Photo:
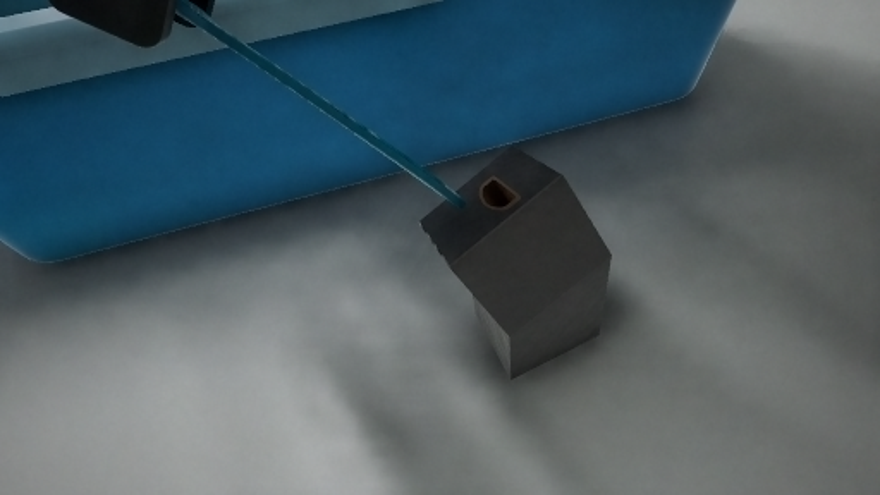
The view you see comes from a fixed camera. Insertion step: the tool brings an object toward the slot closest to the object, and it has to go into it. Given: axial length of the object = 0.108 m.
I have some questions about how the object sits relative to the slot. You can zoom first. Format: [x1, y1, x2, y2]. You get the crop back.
[330, 50, 560, 280]
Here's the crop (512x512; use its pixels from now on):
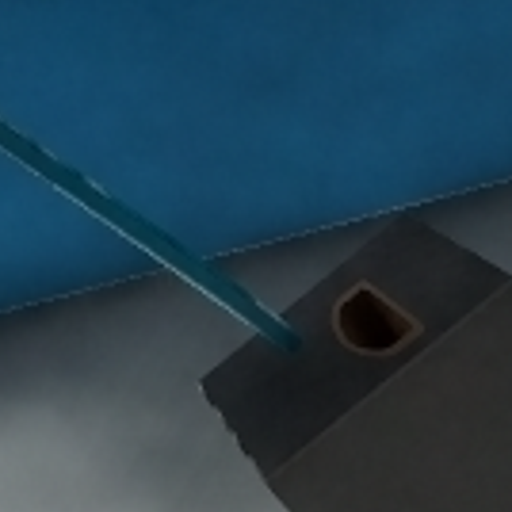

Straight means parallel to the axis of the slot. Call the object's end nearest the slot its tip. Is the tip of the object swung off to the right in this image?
Yes.

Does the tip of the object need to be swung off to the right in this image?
No.

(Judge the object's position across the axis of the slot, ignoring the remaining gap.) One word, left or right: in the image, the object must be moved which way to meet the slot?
right

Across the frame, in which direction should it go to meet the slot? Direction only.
right

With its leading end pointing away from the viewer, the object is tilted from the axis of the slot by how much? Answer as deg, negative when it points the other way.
-7.8

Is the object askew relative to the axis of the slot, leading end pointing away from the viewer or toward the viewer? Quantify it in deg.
toward, 7.8°
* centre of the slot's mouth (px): [367, 322]
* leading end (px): [297, 344]
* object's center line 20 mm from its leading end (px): [161, 257]
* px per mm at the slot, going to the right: 8.3
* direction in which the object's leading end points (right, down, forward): [0.81, 0.49, 0.33]
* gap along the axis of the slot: 3 mm
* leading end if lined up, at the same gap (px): [356, 307]
